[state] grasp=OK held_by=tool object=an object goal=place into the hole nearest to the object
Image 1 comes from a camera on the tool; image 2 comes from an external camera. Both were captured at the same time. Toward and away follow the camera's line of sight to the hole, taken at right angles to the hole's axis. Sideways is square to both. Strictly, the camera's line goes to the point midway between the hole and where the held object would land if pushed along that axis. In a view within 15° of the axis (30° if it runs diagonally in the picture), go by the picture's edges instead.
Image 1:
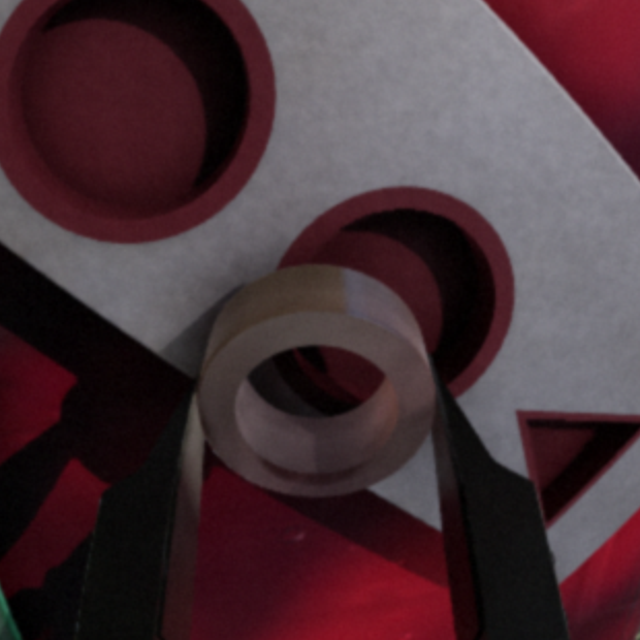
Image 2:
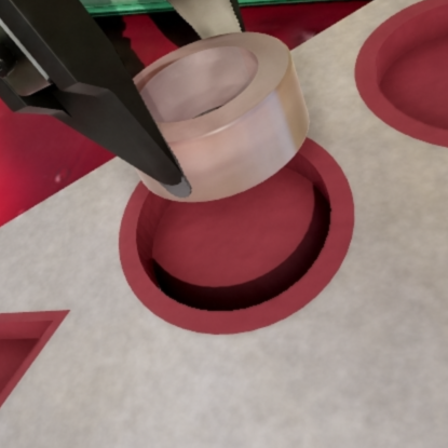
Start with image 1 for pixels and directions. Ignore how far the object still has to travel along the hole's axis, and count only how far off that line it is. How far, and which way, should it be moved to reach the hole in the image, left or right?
18.2 mm right
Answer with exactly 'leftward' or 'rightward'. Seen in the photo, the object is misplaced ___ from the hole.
leftward
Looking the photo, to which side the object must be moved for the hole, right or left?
Right
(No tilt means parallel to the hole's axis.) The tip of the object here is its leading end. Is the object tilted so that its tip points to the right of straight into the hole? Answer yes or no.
yes
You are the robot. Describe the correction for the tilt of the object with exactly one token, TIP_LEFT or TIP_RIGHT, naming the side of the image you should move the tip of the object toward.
TIP_LEFT
